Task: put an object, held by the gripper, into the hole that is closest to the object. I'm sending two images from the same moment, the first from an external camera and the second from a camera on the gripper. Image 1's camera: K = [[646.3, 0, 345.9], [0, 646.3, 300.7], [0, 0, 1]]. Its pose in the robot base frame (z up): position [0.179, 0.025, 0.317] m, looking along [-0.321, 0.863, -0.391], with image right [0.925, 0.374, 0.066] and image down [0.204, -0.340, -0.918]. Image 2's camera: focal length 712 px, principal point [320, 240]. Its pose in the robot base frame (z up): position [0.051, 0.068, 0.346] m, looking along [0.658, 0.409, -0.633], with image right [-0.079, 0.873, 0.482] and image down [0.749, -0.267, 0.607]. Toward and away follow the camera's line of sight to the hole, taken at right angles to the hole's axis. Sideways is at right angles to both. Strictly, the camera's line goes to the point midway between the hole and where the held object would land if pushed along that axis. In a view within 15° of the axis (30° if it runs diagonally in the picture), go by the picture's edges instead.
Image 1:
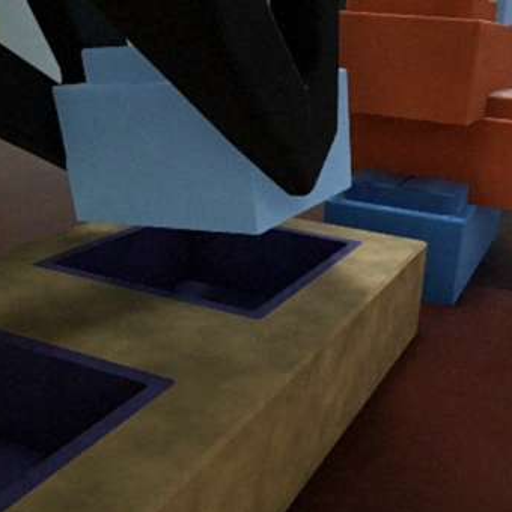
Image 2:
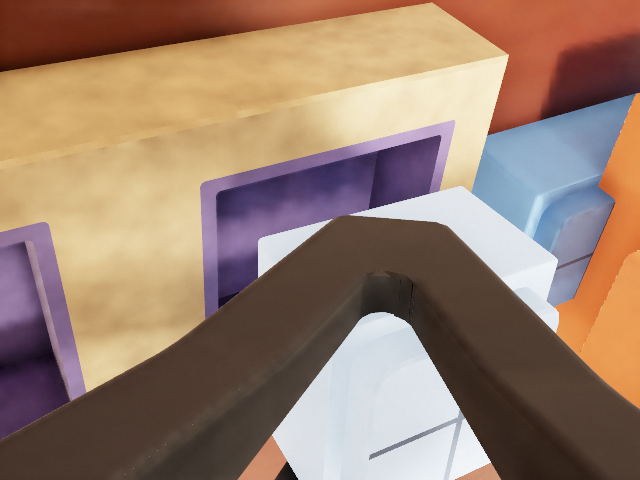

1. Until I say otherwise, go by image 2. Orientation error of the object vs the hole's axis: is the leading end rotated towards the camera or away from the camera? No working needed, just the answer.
Away

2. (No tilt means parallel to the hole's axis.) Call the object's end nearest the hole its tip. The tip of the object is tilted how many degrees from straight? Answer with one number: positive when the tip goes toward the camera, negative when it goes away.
-6°

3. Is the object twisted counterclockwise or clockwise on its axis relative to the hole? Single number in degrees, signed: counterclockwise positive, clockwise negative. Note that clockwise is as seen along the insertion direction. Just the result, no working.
-1

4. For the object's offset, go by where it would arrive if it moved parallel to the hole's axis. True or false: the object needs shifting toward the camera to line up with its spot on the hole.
True

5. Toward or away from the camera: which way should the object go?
Toward the camera

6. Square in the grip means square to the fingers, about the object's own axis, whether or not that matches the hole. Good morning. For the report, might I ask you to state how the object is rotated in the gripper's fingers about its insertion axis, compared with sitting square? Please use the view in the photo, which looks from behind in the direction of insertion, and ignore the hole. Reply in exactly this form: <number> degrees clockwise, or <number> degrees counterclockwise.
2 degrees clockwise
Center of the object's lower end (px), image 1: [223, 202]
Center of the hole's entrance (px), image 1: [213, 252]
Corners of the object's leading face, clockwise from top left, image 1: [75, 221], [199, 180], [352, 186], [259, 235]
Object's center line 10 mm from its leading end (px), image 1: [216, 139]
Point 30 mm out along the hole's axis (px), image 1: [210, 60]
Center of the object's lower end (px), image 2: [358, 302]
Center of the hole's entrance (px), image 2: [326, 257]
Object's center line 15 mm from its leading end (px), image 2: [417, 370]
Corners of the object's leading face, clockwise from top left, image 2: [257, 237], [462, 184], [432, 349], [258, 414]
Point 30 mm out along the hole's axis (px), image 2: [445, 408]
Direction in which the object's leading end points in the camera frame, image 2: [-0.47, -0.52, 0.71]
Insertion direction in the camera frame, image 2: [-0.48, -0.61, 0.63]
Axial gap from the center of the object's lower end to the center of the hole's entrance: 8.6 mm
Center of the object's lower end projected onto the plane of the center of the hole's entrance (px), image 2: [328, 264]
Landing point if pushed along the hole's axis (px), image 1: [224, 253]

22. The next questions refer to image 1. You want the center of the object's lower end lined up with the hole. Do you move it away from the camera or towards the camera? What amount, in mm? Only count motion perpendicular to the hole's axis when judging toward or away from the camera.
0.5 mm away

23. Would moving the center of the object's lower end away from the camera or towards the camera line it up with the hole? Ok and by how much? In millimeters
0.5 mm away

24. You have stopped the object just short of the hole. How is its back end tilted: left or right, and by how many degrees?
Left, 6°

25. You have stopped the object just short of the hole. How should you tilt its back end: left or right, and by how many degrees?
Right, 6°
